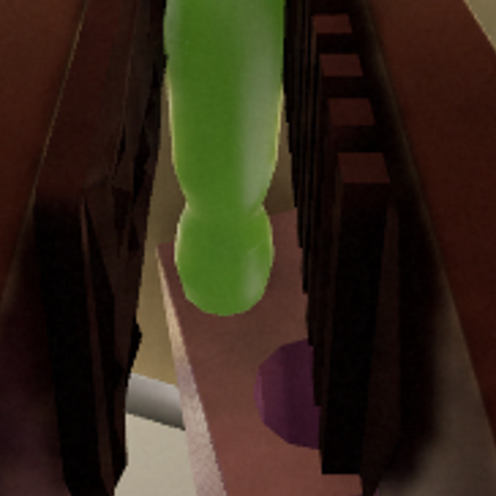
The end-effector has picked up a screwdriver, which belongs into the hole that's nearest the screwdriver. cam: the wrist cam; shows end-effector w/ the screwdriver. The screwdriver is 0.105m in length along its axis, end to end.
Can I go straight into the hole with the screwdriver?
No. Tilt the screwdriver's tail end 5 deg to the left, pivoting on its leading end. Shift the screwdriver 8.5 mm to the right and 7.6 mm nearer to the camera. Then push it straight in.
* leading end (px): (223, 284)
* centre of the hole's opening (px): (316, 390)
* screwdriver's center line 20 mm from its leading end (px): (225, 132)
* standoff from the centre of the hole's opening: 7.4 mm
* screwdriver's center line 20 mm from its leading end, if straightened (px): (205, 129)
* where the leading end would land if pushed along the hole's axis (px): (229, 334)
